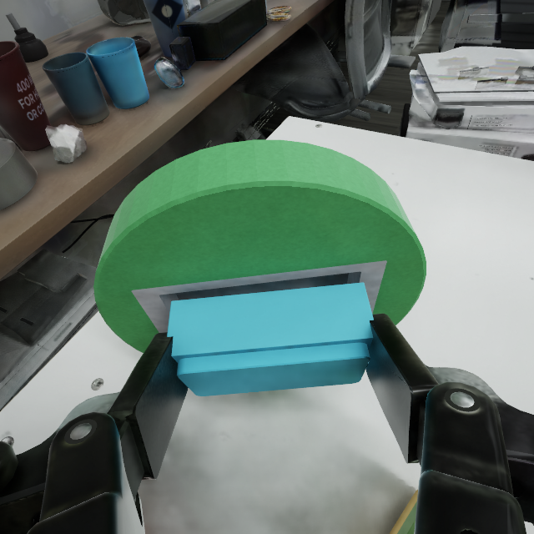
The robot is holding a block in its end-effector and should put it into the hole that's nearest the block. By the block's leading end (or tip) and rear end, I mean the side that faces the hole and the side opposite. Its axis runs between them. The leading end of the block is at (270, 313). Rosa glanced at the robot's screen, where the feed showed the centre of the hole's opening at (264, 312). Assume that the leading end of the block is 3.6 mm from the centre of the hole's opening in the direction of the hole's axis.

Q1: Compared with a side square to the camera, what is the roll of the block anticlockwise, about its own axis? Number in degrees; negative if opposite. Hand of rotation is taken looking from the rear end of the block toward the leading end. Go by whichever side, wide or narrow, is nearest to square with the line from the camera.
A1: +3

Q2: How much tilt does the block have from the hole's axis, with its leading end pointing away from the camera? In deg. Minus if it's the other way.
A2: -5

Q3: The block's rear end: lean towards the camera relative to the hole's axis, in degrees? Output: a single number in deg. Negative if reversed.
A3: -5

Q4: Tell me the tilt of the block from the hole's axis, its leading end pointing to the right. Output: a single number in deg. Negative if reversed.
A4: +1

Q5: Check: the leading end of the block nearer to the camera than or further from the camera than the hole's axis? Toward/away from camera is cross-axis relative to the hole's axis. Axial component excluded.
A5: Nearer

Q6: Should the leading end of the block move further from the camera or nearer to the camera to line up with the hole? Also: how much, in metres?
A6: 0.004 m further

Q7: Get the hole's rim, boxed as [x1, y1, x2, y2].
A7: [158, 271, 361, 345]

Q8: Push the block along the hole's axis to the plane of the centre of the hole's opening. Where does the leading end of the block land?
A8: (269, 305)

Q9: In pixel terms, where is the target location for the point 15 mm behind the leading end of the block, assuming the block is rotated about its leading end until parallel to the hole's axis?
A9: (274, 351)
